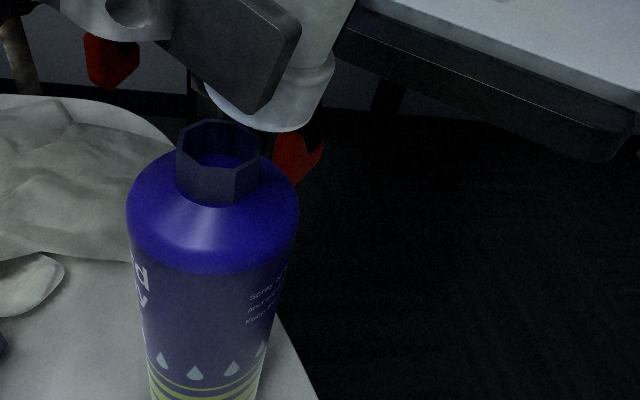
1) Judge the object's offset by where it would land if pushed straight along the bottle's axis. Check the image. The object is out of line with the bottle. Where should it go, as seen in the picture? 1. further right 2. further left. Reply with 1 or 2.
2

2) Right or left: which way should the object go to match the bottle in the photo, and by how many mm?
Left, 9.0 mm

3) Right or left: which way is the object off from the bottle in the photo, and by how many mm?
Right, 9.0 mm

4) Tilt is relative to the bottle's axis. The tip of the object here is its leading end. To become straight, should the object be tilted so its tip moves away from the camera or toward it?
It should be tilted so its tip moves toward the camera.

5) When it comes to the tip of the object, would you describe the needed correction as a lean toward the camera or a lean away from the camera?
Toward

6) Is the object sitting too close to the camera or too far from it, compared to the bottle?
Too far

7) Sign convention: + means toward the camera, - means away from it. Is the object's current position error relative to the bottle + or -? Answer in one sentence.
The error is -.

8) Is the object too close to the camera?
No.

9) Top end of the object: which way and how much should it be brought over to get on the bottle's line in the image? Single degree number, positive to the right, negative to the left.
-12°

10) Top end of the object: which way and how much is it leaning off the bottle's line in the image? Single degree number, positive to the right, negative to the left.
12°

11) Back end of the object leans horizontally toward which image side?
Right
